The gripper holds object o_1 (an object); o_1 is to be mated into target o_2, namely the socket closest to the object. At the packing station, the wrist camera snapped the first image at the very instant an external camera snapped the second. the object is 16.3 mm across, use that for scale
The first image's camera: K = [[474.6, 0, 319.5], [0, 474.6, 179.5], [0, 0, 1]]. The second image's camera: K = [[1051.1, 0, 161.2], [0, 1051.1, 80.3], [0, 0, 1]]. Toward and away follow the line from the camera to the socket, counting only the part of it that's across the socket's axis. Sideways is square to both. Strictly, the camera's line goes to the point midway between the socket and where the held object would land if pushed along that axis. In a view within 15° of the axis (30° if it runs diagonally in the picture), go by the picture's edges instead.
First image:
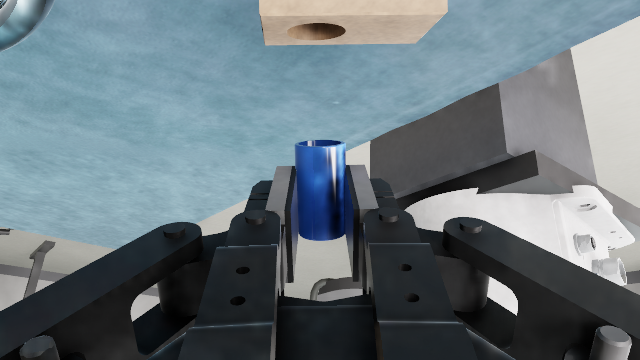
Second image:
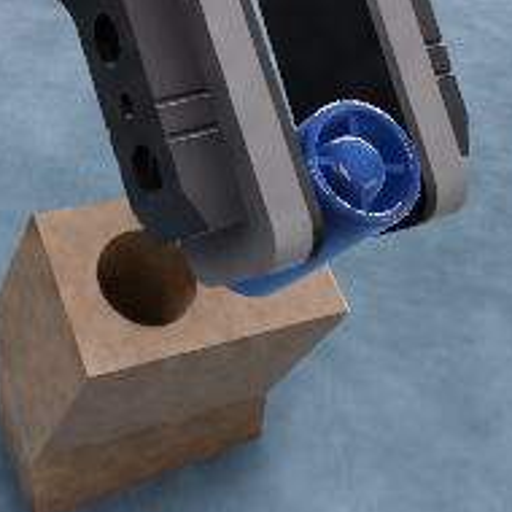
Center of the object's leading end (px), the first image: (319, 143)
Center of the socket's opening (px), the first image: (315, 32)
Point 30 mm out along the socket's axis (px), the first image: (319, 134)
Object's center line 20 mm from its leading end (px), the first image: (321, 203)
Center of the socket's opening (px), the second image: (147, 276)
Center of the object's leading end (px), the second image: (248, 239)
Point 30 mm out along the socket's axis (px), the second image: (209, 182)
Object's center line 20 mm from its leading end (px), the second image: (320, 191)
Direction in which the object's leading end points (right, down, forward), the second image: [-0.37, 0.42, 0.83]
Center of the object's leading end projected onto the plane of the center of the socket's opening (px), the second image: (175, 334)
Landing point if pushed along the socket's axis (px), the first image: (316, 42)
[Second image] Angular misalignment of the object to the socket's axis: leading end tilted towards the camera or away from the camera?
Away
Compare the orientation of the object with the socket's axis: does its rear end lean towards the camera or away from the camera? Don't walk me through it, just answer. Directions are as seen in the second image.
Towards
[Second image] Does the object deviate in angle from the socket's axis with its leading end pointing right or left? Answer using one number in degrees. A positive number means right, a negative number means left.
-9
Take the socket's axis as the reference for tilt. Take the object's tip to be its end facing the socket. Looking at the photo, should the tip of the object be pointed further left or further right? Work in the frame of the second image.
It should be pointed further right.
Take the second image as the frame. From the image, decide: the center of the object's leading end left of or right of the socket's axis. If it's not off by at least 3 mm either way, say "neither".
Right
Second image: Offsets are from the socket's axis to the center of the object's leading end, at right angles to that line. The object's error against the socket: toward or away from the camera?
Toward
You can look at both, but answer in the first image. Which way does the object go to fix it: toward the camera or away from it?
Toward the camera, 10.7 mm.
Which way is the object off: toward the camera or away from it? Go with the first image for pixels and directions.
Away from the camera, 10.7 mm.
